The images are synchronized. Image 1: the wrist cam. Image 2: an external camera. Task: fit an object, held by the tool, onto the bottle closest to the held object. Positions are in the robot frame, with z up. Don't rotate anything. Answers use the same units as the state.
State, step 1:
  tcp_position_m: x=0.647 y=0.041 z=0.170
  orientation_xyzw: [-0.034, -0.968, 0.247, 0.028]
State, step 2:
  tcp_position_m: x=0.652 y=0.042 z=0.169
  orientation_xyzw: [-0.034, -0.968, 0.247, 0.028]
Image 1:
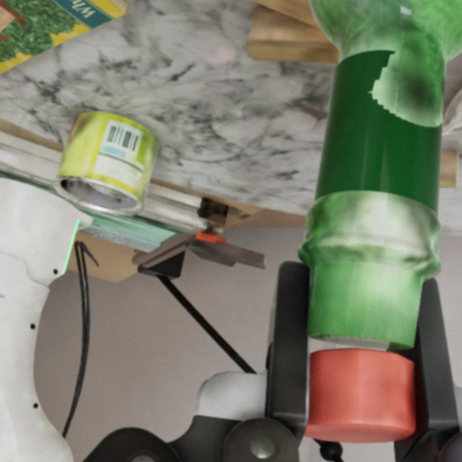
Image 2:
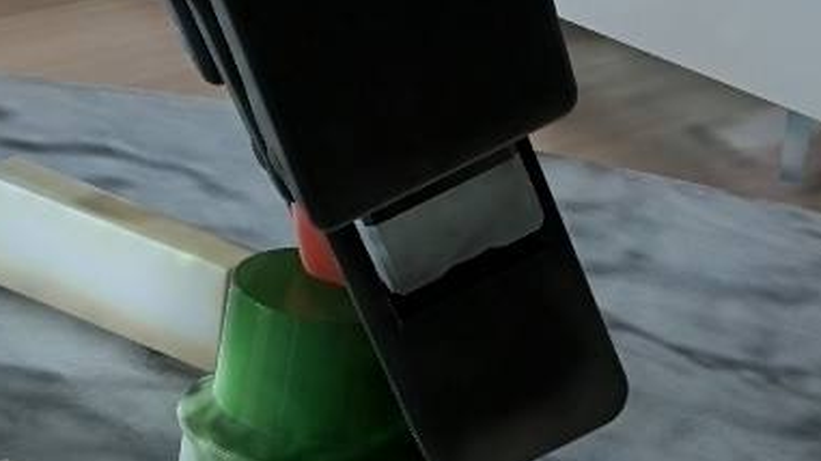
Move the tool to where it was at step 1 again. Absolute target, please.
x=0.647 y=0.041 z=0.170

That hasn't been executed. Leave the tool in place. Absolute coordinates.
x=0.652 y=0.042 z=0.169

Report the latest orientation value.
[-0.034, -0.968, 0.247, 0.028]
